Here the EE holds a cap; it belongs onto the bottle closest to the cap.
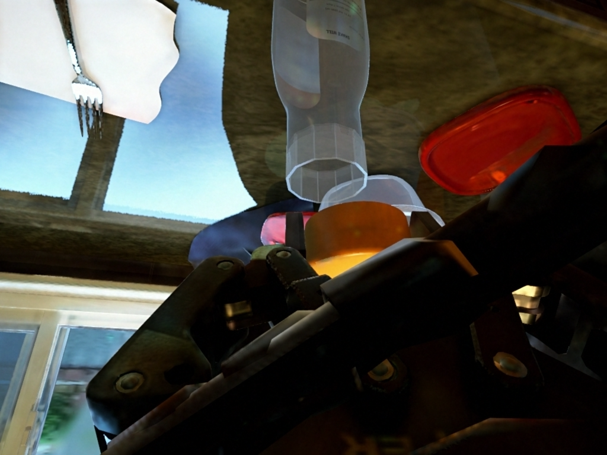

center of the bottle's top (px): (326, 181)
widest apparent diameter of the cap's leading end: 102 px
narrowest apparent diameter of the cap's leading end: 46 px
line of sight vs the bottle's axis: 56°
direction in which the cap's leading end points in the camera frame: [-0.03, -0.89, 0.45]

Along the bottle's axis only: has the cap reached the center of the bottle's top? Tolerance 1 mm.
no
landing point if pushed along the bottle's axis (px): (350, 172)

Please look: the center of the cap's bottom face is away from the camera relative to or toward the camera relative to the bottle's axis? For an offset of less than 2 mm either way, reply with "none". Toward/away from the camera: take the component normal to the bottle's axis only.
toward

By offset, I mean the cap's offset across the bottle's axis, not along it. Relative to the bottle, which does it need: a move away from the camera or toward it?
away

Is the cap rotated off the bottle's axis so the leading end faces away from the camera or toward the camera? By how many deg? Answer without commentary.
0°
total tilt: 1°
